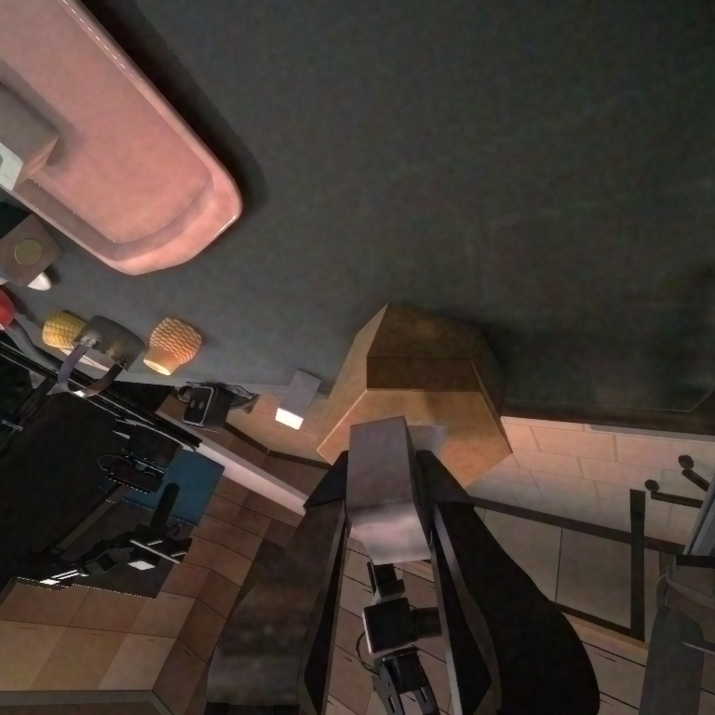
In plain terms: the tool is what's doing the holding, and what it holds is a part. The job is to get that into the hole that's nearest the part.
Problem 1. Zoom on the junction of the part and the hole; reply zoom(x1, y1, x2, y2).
zoom(200, 230, 560, 590)
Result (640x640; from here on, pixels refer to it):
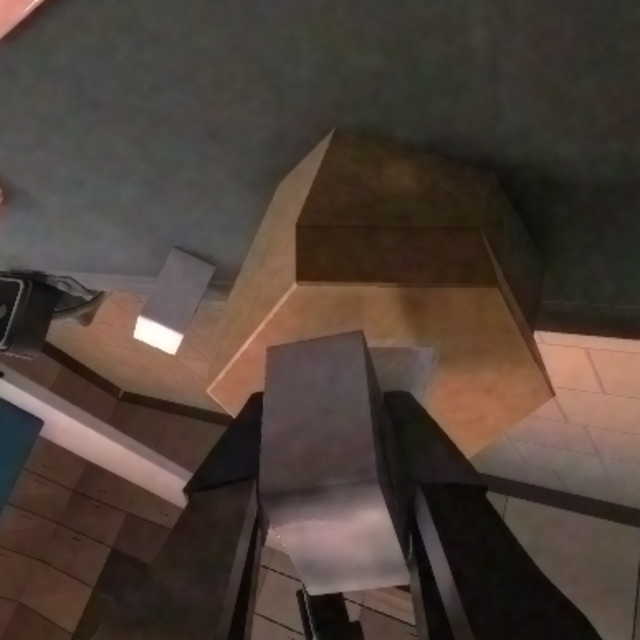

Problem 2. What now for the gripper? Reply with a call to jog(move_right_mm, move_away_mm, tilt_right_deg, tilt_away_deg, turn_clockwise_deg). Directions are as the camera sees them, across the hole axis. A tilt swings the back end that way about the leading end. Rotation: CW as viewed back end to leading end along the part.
jog(11.5, 23.7, 0, 3, 16)

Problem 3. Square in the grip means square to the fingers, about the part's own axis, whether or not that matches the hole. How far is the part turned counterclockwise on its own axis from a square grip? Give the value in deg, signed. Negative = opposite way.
15

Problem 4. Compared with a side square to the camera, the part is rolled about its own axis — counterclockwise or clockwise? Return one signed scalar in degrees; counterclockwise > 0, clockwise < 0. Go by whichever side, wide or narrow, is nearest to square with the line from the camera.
11

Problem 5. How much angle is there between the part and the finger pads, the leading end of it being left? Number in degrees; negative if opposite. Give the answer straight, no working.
0
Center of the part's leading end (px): (333,389)
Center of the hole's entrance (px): (380,394)
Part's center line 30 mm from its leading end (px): (339,511)
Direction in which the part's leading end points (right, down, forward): [0.03, -0.58, 0.81]
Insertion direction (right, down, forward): [0.02, -0.62, 0.78]
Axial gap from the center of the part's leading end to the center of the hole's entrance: 15 mm
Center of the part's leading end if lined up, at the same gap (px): (387,445)
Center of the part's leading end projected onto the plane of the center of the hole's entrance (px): (330,339)
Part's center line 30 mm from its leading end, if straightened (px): (340,516)
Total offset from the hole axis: 26 mm
